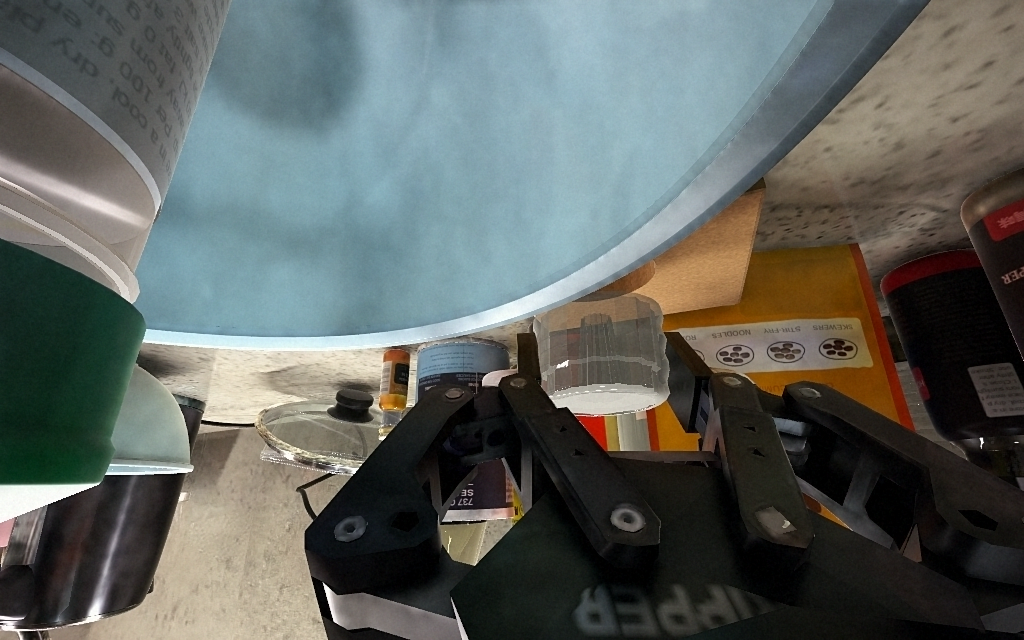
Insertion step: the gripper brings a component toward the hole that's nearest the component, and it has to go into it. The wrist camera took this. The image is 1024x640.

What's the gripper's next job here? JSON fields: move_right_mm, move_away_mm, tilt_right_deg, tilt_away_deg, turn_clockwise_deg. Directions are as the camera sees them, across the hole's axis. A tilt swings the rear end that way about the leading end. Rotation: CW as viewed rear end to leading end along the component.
{"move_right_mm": 0.0, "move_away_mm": 2.7, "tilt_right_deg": 1, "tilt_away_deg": 2, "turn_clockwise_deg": 0}
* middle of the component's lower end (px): [596, 318]
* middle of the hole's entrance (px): [592, 277]
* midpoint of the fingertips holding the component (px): [594, 351]
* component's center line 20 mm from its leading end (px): [600, 366]
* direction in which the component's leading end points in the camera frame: [0.00, -0.92, 0.40]
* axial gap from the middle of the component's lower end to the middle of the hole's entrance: 19.5 mm
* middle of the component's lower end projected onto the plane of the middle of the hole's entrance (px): [591, 274]
